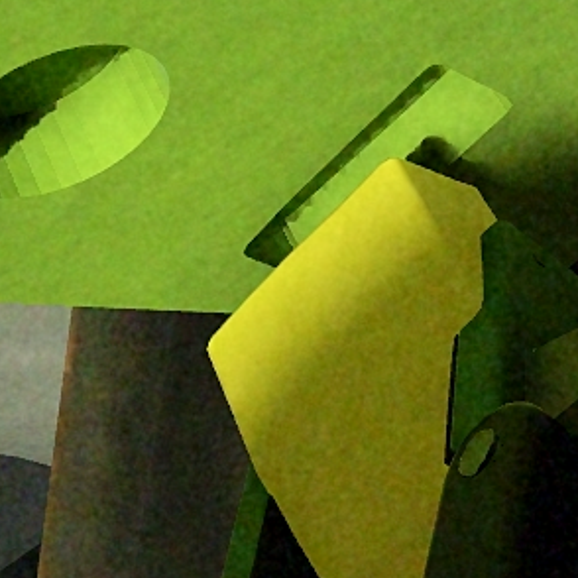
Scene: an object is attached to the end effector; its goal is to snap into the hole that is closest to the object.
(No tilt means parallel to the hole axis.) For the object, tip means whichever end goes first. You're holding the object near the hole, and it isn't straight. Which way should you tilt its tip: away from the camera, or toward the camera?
toward
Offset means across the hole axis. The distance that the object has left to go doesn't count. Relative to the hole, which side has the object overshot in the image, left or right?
Left
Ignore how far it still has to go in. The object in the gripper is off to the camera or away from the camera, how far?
To the camera, 3 mm.
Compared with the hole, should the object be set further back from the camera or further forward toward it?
Further back
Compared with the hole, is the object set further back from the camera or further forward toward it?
Further forward
